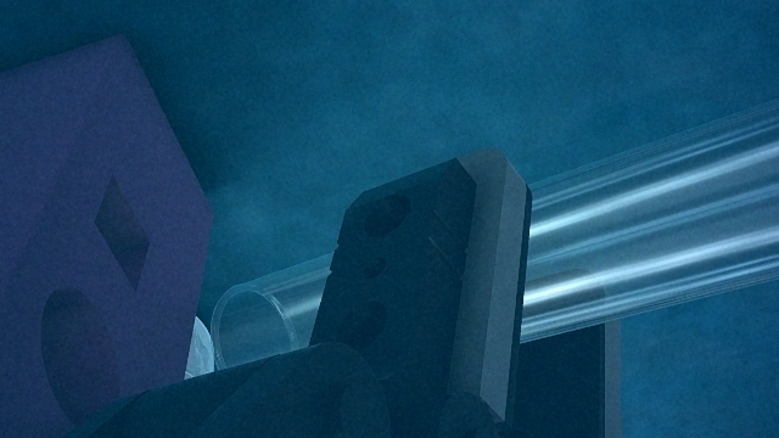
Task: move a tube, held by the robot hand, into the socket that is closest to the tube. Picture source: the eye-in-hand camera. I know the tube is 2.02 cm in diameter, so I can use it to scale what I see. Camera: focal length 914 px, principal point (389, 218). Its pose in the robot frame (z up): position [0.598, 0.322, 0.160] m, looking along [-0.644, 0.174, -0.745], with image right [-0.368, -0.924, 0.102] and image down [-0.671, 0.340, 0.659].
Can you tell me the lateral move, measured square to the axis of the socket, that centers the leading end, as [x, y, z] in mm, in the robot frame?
[3.4, -0.3, -3.9]
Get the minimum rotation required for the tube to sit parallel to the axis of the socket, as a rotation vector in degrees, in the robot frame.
[16, -2, -18]
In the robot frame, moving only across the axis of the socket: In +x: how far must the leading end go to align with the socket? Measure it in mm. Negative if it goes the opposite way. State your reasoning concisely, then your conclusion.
Move down in the image ≈ -5.2 mm, along [-0.69, 0.07, 0.72]
Move away from the camera ≈ 0.3 mm, along [-0.71, 0.07, -0.70]
x: -5.2 × -0.69 + 0.3 × -0.71 = 3.4 mm
Final answer: 3.4
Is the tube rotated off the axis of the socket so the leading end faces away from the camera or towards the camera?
away
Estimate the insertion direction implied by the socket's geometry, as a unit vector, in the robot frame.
[0.10, 1.00, 0.00]
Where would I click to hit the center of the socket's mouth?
(83, 359)
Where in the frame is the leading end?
(254, 345)
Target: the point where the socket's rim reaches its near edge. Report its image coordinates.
(45, 368)
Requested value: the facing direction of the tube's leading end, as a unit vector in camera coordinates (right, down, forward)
[-0.81, 0.29, 0.50]
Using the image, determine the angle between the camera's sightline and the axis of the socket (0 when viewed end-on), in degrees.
64
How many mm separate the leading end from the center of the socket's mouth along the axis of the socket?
28.8 mm
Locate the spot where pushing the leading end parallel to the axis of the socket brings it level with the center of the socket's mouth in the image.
(89, 390)
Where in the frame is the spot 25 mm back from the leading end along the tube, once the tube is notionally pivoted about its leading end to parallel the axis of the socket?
(402, 304)
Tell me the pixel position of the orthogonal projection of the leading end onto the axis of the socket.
(246, 313)
